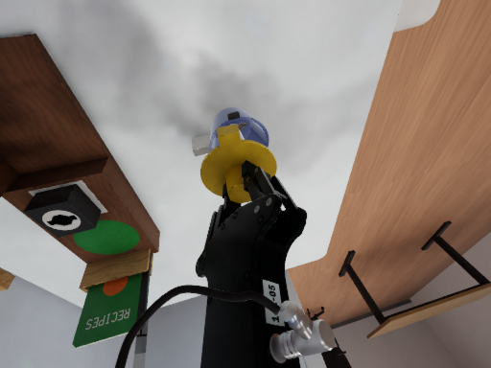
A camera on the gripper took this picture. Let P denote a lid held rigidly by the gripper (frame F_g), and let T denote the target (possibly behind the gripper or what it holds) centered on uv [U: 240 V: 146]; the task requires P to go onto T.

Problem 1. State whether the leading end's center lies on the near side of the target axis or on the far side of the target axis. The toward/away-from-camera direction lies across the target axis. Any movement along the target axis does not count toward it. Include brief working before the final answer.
Leading end at (237, 165), target at (240, 146)
Gap along the axis ≈ 41.1 mm
Pushed straight on, it lands at (229, 143)
Its miss has a component of 6.8 px to the near side
Scale that way ≈ 0.78 px/mm
Offset = 6.8 / 0.78 = 8.7 mm
Final answer: Near side
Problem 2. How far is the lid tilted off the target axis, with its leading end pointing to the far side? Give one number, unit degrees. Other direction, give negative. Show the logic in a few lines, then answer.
Leading end at (237, 165)
30 mm back along its center line: (241, 188)
If it were straight, that would be at (245, 185)
The difference has a component of 1.2 px to the far side
At about 0.85 px/mm, that's 1.2 / 0.85 = 1.4 mm
Its rear end leans asin(1.4 / 30) = 3° that way, so its leading end points to the near side
Final answer: -3
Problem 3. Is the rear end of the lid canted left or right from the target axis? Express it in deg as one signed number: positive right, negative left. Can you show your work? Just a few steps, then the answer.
Leading end at (237, 165)
30 mm back along its center line: (241, 188)
If it were straight, that would be at (245, 185)
The difference has a component of 4.4 px left
At about 1.19 px/mm, that's 4.4 / 1.19 = 3.7 mm
Its rear end leans asin(3.7 / 30) = 7° that way, so its leading end points right
Final answer: -7
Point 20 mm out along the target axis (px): (244, 155)
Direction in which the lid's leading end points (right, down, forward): [-0.14, -0.72, 0.68]
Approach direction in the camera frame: [-0.24, -0.65, 0.72]
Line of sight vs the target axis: 34°
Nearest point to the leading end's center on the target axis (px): (249, 167)
